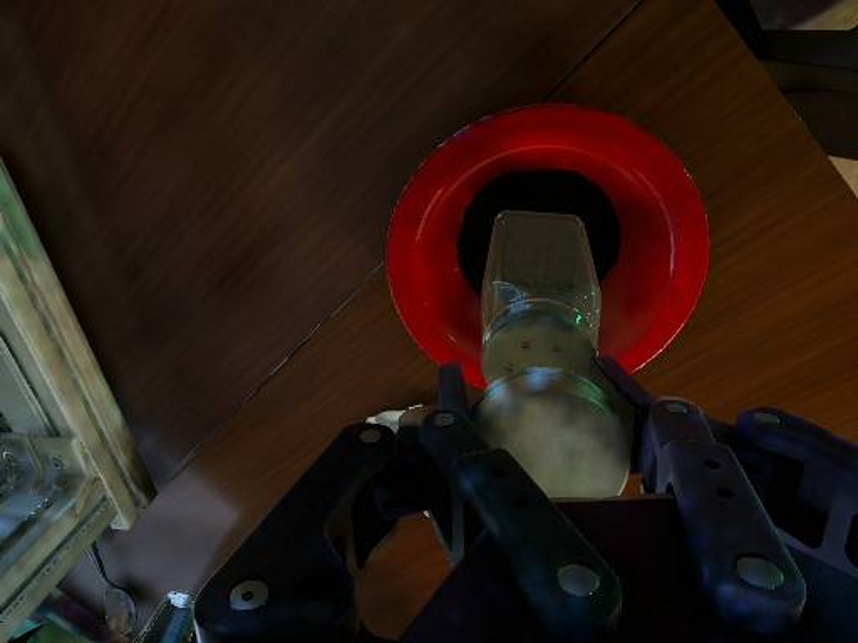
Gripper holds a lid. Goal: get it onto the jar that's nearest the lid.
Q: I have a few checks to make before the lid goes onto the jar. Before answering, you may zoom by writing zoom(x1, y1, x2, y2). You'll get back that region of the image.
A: zoom(380, 290, 710, 620)
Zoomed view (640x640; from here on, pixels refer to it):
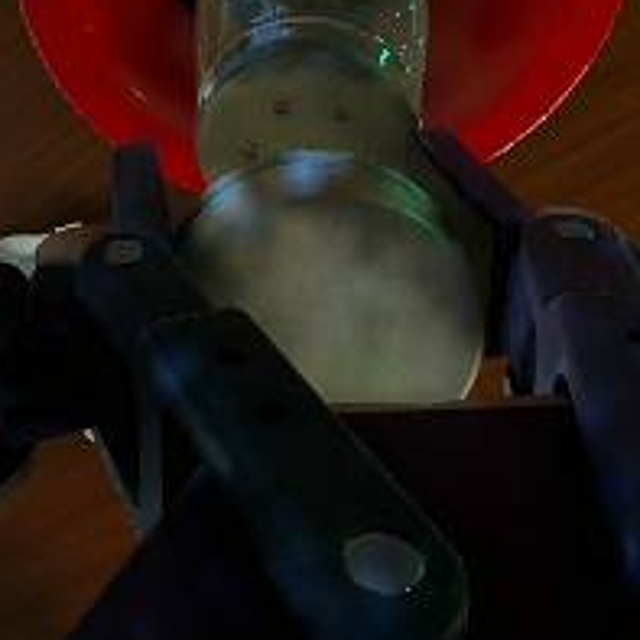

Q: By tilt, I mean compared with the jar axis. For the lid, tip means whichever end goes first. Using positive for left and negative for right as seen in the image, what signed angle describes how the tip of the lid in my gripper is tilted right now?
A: 10.5°

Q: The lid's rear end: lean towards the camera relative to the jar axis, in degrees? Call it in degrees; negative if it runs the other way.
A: 8.9
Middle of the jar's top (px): (307, 155)
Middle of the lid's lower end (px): (314, 291)
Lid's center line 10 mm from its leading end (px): (330, 331)
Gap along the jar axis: 36.0 mm
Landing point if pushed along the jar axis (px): (305, 156)
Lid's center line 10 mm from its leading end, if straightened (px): (317, 340)
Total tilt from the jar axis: 13.7°
